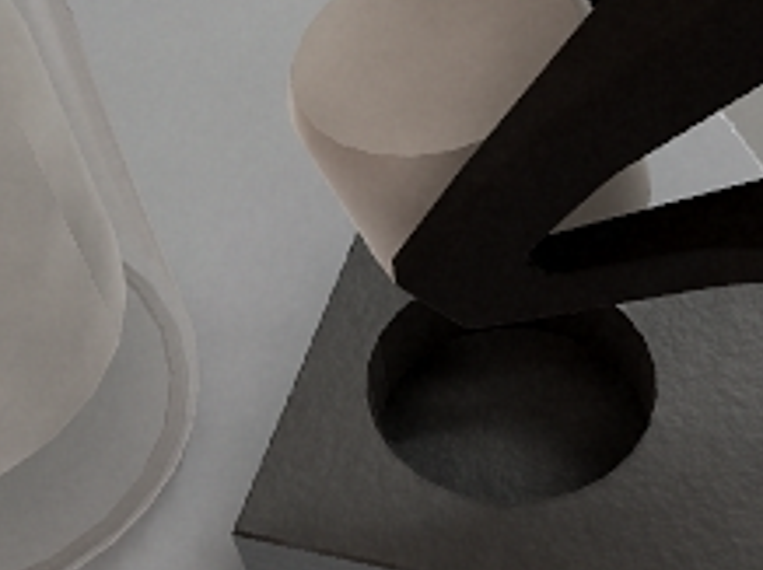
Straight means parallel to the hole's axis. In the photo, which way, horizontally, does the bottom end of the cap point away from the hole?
Right
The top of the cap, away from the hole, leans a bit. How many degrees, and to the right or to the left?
15° to the left
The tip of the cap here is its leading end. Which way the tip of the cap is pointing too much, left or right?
It points too much to the right.
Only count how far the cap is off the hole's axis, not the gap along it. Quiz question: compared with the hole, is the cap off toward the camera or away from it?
Away from it
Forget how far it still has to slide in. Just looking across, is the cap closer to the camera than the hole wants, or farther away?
farther away
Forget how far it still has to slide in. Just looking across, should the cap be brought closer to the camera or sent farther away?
closer
